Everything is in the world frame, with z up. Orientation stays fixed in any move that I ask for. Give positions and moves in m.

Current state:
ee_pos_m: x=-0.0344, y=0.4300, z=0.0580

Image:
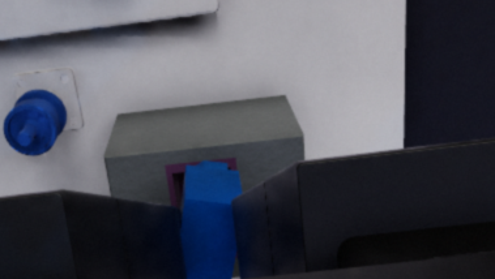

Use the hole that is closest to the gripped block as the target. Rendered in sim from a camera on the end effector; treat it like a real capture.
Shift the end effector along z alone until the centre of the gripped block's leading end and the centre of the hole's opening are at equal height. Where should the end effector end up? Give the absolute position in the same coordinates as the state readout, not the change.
x=-0.0344, y=0.4300, z=0.0551
